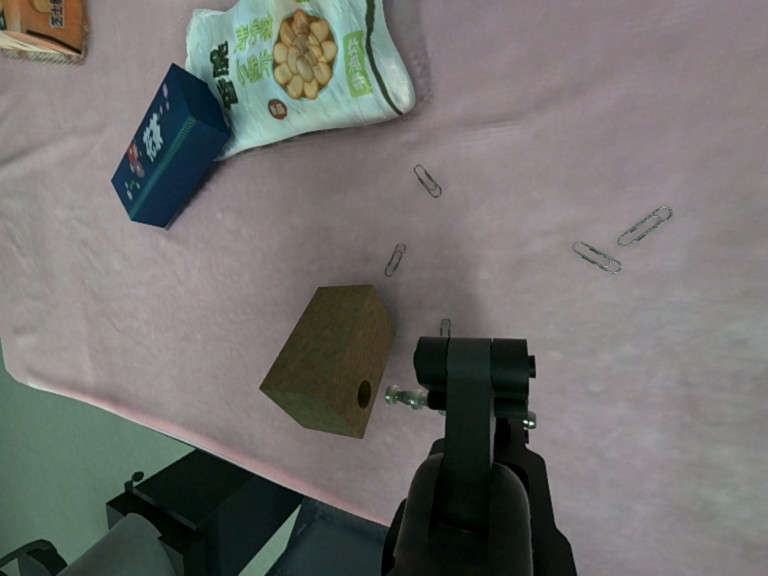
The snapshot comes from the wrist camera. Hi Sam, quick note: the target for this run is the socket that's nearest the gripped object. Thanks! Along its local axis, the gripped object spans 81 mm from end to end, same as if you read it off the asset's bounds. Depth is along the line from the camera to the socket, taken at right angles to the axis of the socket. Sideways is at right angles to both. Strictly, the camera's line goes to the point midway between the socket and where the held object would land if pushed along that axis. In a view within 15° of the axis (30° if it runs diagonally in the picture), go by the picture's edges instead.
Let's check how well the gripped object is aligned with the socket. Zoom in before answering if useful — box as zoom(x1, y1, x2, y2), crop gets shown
zoom(340, 320, 460, 440)
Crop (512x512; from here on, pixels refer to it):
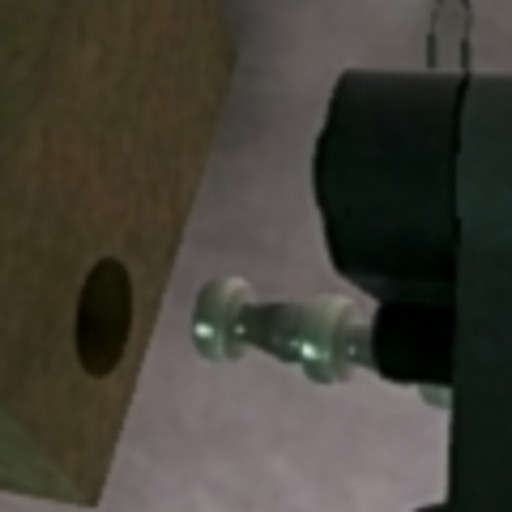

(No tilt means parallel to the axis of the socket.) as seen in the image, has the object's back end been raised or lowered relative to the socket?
it's been lowered.

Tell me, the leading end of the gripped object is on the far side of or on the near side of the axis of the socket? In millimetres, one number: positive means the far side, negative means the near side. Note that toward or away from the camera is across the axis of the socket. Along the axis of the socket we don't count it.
1.9

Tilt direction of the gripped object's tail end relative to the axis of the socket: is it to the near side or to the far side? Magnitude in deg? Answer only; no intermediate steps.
Near side, 5 degrees

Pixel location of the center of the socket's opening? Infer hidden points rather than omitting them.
[105, 316]

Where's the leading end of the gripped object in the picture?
[209, 316]

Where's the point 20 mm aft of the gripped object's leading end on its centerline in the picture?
[337, 340]

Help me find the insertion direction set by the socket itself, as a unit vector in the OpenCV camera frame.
[-0.91, 0.04, 0.42]

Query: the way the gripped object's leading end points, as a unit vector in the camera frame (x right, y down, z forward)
[-0.86, 0.01, 0.50]

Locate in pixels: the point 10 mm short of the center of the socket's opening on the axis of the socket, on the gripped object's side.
[166, 324]

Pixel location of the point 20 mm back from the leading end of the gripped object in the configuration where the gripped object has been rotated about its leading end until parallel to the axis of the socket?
[342, 332]

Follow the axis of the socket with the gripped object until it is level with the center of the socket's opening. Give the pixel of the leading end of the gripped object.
[112, 305]
